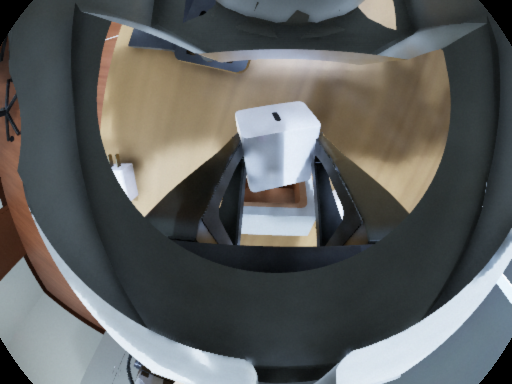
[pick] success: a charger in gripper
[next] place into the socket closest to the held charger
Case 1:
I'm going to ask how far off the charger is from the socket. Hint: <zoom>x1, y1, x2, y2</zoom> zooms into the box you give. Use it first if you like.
<zoom>170, 90, 330, 250</zoom>
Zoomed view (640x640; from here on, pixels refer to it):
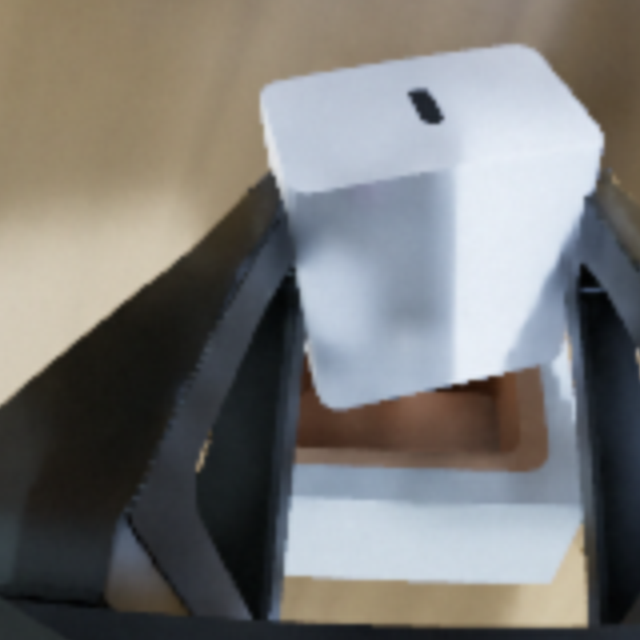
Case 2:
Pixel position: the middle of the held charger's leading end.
[425, 384]
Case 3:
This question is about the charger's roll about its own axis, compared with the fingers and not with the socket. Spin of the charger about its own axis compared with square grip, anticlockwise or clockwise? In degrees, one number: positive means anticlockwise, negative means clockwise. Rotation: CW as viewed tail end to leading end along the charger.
17
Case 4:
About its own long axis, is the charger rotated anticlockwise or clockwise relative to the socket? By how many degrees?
16 degrees anticlockwise
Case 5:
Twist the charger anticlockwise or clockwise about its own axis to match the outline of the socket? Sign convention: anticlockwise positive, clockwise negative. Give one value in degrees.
-16
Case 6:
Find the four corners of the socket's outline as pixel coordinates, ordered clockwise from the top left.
[293, 321], [511, 329], [521, 455], [278, 446]
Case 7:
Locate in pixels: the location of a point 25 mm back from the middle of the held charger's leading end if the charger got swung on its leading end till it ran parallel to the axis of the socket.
[434, 288]
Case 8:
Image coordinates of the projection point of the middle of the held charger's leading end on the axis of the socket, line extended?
[402, 373]
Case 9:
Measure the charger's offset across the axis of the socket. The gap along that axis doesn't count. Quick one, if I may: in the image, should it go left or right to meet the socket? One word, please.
left
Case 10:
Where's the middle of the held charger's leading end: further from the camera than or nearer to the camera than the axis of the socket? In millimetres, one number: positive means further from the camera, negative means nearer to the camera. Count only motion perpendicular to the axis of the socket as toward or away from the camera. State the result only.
-2.2
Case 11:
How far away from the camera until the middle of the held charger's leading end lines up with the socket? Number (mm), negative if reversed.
2.2
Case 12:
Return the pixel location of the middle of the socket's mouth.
[401, 384]
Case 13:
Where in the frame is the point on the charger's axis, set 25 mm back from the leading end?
[426, 287]
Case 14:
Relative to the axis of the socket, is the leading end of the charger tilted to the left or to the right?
right
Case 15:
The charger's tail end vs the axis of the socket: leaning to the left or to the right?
left
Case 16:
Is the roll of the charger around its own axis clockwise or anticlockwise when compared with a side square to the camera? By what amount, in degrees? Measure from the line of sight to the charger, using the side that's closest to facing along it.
17 degrees anticlockwise
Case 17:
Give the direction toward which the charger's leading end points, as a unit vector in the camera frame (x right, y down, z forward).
[0.07, 0.58, 0.81]
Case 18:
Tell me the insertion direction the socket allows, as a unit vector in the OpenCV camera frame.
[0.02, 0.58, 0.82]
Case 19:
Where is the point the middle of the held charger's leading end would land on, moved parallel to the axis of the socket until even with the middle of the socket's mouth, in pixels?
[423, 395]
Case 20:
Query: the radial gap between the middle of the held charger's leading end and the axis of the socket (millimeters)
4.8
